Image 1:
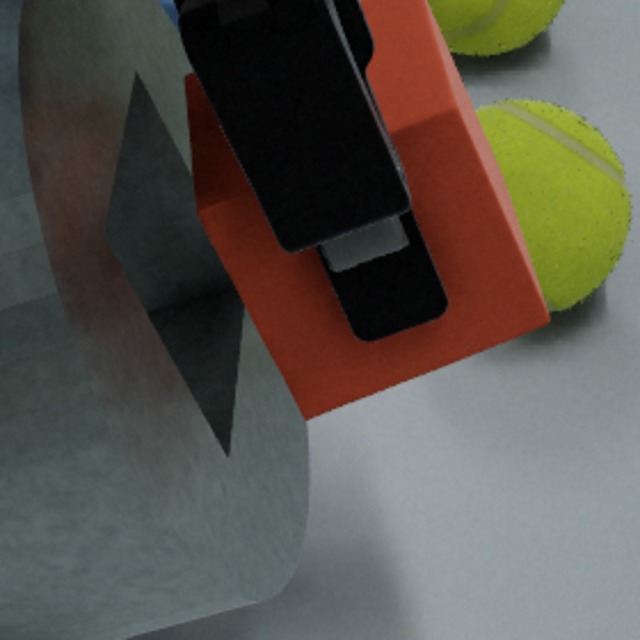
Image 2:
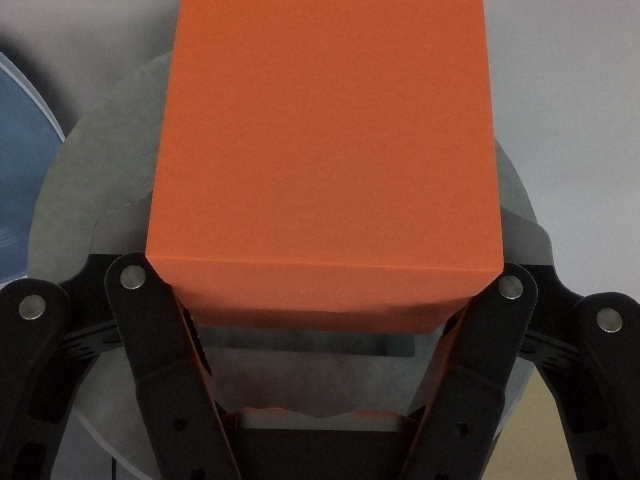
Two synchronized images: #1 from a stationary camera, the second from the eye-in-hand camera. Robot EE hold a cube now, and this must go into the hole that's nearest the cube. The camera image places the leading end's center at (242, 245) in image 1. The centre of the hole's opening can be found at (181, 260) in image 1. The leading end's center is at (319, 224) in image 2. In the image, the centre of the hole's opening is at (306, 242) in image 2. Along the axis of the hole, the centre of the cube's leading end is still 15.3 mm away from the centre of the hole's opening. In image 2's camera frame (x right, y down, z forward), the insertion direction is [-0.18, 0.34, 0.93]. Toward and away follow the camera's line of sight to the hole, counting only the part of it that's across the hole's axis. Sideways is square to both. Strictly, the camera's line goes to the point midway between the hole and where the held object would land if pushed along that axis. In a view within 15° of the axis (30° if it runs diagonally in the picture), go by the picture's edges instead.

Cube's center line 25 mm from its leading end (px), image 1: (343, 204)
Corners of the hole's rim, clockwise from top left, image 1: (136, 69), (247, 281), (228, 460), (103, 235)
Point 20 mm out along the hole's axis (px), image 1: (261, 235)
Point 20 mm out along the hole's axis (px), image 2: (318, 218)
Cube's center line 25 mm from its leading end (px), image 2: (323, 185)
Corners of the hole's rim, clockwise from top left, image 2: (205, 134), (409, 156), (415, 358), (183, 345)
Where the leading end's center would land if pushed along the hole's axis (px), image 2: (310, 242)
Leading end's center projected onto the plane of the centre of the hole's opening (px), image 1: (181, 264)
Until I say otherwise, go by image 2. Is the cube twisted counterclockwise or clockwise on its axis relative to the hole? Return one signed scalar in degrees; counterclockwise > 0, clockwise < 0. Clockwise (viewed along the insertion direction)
-1
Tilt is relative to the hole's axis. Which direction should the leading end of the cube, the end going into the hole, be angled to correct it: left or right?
left
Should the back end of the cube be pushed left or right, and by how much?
Right, 8°
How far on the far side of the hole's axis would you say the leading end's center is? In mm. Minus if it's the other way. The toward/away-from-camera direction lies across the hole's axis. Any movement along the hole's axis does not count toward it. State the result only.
0.6
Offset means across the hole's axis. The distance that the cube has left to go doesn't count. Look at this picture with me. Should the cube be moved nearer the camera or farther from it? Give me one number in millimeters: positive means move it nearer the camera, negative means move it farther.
+0.6 mm
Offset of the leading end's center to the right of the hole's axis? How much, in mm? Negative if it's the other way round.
1.1
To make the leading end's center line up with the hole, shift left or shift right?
Left
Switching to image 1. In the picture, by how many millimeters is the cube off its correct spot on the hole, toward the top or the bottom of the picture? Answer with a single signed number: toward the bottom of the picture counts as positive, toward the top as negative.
+0.8 mm
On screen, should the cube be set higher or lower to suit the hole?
higher
